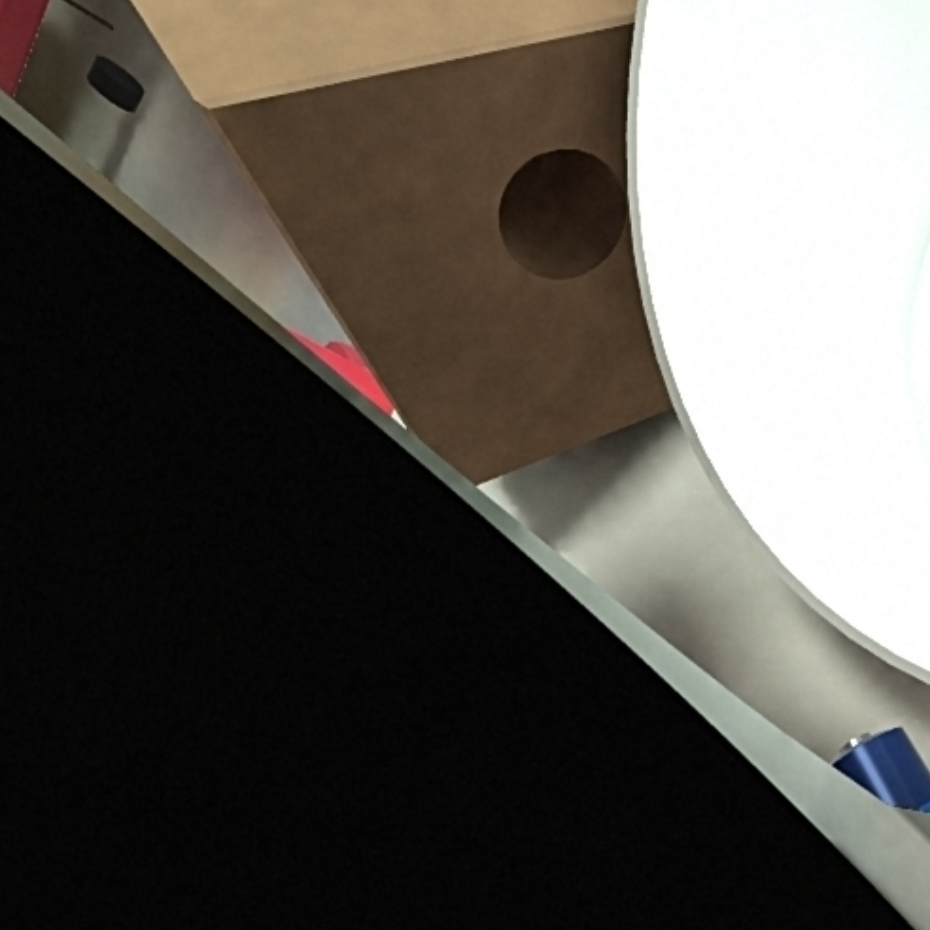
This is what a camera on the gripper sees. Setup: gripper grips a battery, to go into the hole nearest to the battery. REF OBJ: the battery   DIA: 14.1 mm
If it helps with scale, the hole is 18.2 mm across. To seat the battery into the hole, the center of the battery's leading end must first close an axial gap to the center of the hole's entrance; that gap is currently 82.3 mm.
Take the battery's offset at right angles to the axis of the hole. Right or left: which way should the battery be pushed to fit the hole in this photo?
It should be pushed to the right.
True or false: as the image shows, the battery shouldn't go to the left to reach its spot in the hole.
True
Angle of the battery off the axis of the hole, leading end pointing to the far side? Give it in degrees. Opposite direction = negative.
+5.3
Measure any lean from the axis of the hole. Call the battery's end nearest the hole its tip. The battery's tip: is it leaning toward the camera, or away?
away
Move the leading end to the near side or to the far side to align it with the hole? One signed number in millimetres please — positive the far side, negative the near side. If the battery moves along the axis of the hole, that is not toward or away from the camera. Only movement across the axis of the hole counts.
-6.2
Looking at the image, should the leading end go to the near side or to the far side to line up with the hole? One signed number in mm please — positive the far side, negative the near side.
-6.2
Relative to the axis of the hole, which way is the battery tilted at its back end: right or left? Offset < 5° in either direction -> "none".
none
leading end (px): (854, 742)
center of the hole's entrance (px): (565, 219)
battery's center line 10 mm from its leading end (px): (890, 800)
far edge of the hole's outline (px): (595, 268)
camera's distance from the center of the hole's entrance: 12.9 cm
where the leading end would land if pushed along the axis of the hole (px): (551, 276)
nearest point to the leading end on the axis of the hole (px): (889, 715)
